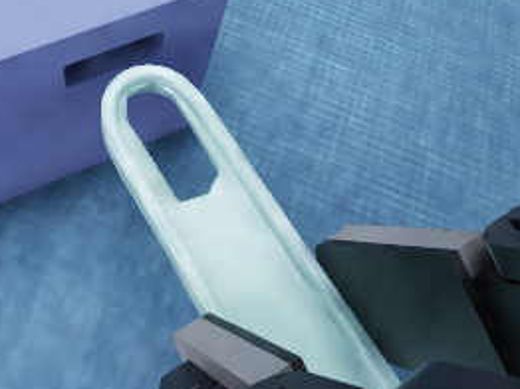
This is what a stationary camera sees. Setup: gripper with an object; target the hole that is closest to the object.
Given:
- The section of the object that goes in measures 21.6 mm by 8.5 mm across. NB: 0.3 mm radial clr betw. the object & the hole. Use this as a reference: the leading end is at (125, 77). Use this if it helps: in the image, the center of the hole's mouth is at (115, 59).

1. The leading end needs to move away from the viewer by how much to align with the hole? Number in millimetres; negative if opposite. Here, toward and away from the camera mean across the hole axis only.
0
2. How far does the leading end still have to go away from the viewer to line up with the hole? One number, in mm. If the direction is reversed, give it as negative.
0
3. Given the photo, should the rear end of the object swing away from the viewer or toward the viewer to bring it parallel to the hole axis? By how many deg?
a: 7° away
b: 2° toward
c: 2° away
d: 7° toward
b
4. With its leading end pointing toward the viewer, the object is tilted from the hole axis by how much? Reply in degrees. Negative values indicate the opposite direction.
2
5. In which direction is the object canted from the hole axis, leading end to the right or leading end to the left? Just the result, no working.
Left
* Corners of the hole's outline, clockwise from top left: (63, 66), (165, 29), (161, 53), (64, 88)
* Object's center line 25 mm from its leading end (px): (191, 179)
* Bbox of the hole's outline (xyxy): [63, 29, 165, 88]
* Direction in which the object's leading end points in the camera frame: [-0.52, -0.78, 0.35]
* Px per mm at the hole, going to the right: 4.9
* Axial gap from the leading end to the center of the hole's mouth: 5 mm
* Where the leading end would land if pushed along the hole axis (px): (116, 59)
